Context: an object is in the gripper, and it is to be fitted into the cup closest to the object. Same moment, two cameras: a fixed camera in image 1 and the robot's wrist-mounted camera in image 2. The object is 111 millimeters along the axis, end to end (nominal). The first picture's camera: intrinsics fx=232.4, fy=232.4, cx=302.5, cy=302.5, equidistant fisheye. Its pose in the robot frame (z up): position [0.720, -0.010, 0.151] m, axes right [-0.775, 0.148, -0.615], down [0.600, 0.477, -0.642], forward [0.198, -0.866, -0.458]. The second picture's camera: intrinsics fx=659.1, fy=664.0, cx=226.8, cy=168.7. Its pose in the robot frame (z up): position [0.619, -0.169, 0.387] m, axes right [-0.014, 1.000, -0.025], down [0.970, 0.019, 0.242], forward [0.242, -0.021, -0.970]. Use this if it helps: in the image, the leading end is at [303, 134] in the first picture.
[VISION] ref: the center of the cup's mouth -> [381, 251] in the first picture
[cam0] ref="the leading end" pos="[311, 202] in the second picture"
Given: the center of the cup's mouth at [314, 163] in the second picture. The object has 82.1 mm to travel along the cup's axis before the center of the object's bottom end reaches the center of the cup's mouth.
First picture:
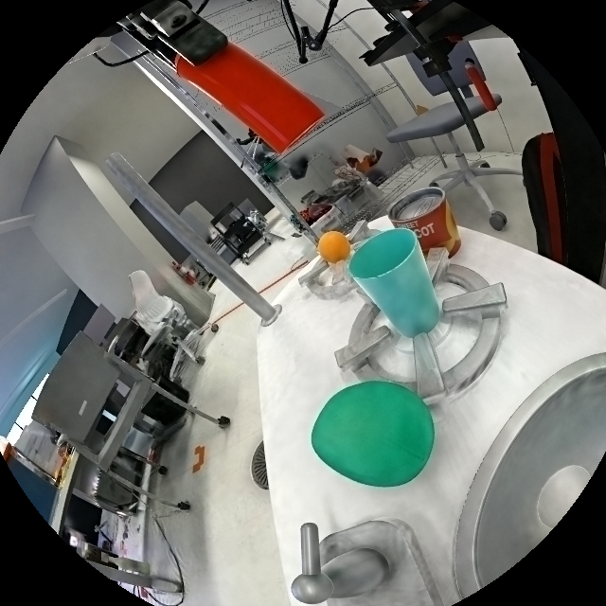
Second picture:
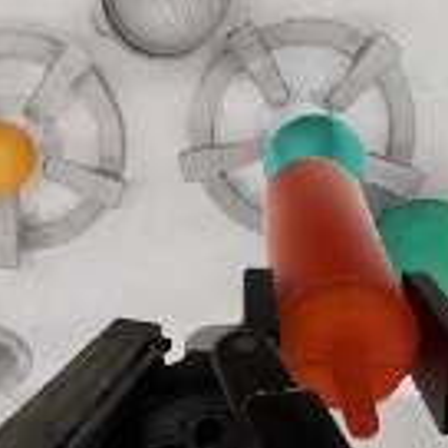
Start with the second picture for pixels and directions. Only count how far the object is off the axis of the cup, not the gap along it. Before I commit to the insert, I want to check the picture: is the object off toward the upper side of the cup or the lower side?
It's off toward the upper side in the picture.
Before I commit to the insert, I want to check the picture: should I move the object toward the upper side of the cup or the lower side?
Move it toward the lower side in the picture.
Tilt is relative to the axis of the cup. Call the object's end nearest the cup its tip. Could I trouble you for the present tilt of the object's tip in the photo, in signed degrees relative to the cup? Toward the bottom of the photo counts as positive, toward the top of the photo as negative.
-6°
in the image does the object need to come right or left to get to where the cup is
right
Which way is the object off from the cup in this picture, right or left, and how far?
Left, 9.5 mm
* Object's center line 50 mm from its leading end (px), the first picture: [239, 82]
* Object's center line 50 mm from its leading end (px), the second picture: [327, 271]
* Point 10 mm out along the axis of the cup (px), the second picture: [316, 168]
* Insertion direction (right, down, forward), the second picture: [0.02, -0.24, 0.97]
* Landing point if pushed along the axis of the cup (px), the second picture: [294, 151]
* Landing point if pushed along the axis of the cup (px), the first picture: [380, 242]
